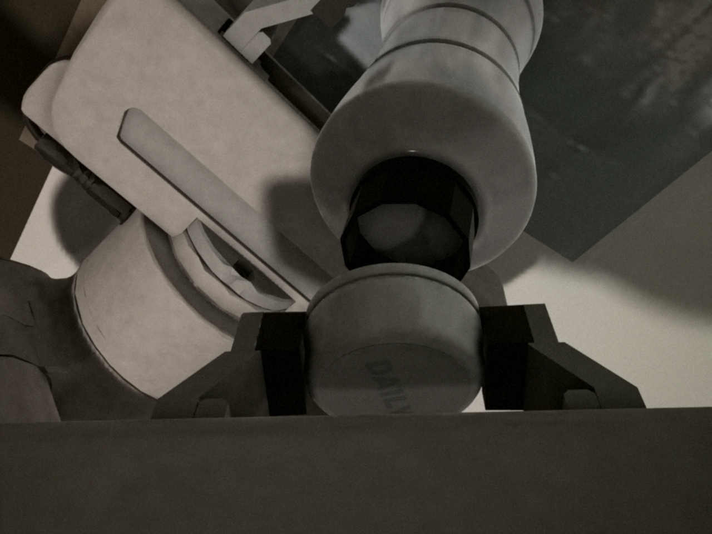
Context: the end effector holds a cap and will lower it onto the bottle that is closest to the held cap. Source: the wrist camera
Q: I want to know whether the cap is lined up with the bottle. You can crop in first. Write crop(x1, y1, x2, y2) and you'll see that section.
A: crop(270, 130, 580, 440)
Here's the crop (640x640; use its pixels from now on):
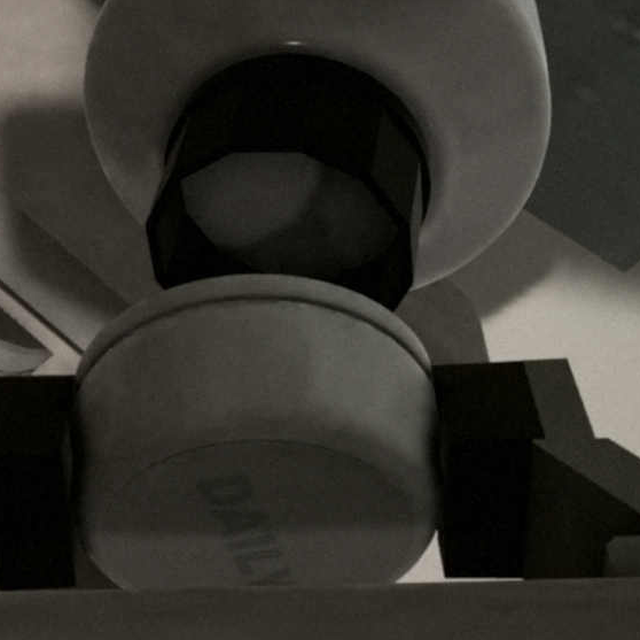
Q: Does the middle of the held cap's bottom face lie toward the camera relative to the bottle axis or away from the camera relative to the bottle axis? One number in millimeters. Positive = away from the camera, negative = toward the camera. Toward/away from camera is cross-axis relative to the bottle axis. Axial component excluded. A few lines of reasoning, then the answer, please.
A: Leading end at (252, 394), bottle at (278, 254)
Gap along the axis ≈ 29.0 mm
Pushed straight on, it lands at (289, 238)
Its miss has a component of 18.1 px toward the camera
Scale that way ≈ 6.25 px/mm
Offset = 18.1 / 6.25 = 2.9 mm
Final answer: -2.9
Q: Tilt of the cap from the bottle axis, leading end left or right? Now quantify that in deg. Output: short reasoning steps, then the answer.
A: Leading end at (252, 394)
10 mm back along its center line: (255, 466)
If it were straight, that would be at (238, 457)
The difference has a component of 18.8 px right
At about 9.35 px/mm, that's 18.8 / 9.35 = 2.0 mm
Its tail end leans asin(2.0 / 10) = 12° that way, so its leading end points left
Final answer: Left, 12°
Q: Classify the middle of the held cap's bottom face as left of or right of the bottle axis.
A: Right
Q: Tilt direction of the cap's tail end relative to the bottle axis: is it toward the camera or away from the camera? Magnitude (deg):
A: Away, 6°
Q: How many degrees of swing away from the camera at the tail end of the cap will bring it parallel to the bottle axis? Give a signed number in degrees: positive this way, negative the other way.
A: -6
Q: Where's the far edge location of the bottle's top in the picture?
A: (255, 353)
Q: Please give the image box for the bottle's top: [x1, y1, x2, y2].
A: [148, 143, 411, 354]
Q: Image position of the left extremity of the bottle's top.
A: (146, 223)
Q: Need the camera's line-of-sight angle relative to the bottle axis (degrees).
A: 39°
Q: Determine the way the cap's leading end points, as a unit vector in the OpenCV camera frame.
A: [0.00, -0.73, 0.68]
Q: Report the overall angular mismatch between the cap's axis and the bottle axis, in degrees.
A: 13°
